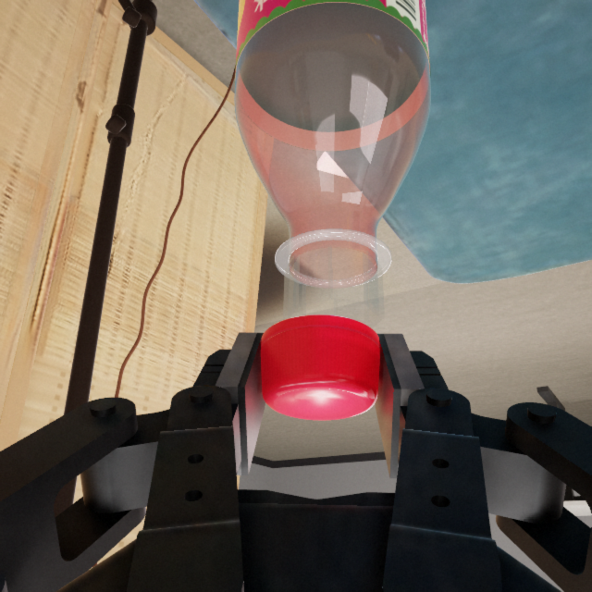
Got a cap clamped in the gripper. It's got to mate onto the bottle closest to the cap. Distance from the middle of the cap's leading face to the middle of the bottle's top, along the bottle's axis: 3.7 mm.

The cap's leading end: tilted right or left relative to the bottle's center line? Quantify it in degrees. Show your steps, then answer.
Leading end at (320, 341)
10 mm back along its center line: (319, 376)
If it were straight, that would be at (320, 377)
The difference has a component of 0.1 px left
At about 3.83 px/mm, that's 0.1 / 3.83 = 0.0 mm
Its rear end leans asin(0.0 / 10) = 0° that way
Answer: 0°
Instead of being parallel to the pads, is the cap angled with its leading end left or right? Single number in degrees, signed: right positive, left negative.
0
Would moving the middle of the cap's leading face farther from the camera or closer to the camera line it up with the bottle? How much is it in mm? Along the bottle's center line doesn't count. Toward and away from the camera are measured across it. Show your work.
Leading end at (320, 341), bottle at (333, 318)
Gap along the axis ≈ 3.7 mm
Pushed straight on, it lands at (320, 328)
Its miss has a component of 9.9 px farther from the camera
Scale that way ≈ 1.43 px/mm
Offset = 9.9 / 1.43 = 6.9 mm
Answer: 6.9 mm closer
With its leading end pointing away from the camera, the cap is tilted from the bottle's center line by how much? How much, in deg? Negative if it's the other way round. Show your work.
If it were straight, the cap would be seen about 69° from end-on
It's seen about 64° from end-on
Its rear end leans 69 - 64 = 5° closer to the camera, so its leading end points farther from the camera
Answer: 5
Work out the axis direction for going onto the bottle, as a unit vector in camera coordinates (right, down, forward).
[0.02, -0.90, 0.43]
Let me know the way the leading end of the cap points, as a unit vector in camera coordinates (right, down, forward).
[0.03, -0.86, 0.50]
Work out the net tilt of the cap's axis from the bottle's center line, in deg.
5
